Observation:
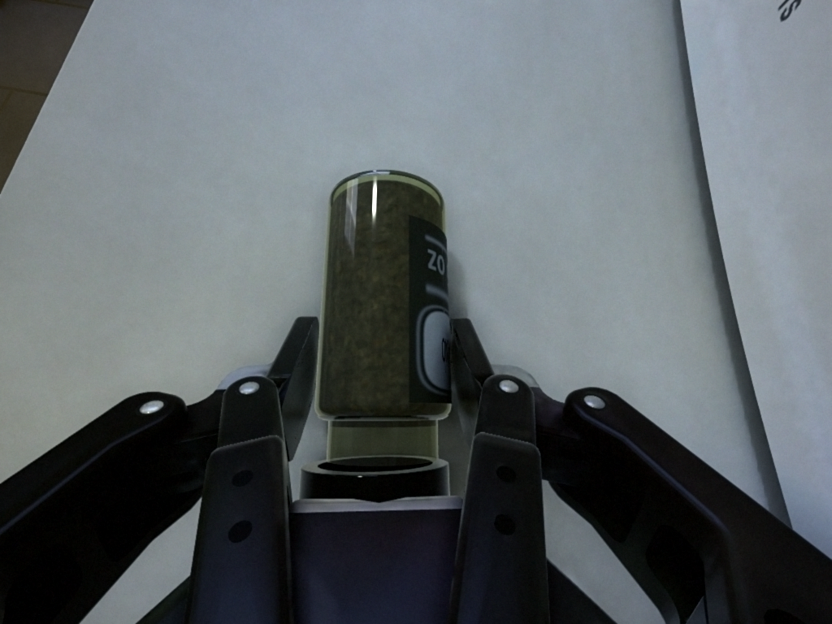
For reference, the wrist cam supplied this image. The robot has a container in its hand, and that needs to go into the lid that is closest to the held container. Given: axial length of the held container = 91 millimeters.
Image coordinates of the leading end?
(383, 458)

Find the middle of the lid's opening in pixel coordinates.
(376, 463)

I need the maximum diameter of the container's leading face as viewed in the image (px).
111 px

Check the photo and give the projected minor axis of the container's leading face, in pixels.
13 px

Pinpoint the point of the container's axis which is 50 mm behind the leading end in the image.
(385, 305)

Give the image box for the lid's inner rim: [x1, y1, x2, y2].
[316, 456, 432, 472]

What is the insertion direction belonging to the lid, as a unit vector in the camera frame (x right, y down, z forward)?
[0.02, 0.97, -0.26]

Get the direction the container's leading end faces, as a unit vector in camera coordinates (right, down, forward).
[0.01, 0.96, -0.26]

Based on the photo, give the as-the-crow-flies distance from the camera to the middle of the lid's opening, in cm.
12.4 cm

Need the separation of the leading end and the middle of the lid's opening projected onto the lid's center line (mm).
1.1 mm

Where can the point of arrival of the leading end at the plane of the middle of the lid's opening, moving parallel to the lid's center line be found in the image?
(383, 462)

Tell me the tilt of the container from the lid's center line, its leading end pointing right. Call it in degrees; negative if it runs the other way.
-0.7

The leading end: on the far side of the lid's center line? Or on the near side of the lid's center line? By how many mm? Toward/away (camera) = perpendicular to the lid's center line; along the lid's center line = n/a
Hard to tell from this view: probably between 4.0 mm to the near side and 7.0 mm to the far side. I'd look again from closer, or from another side.
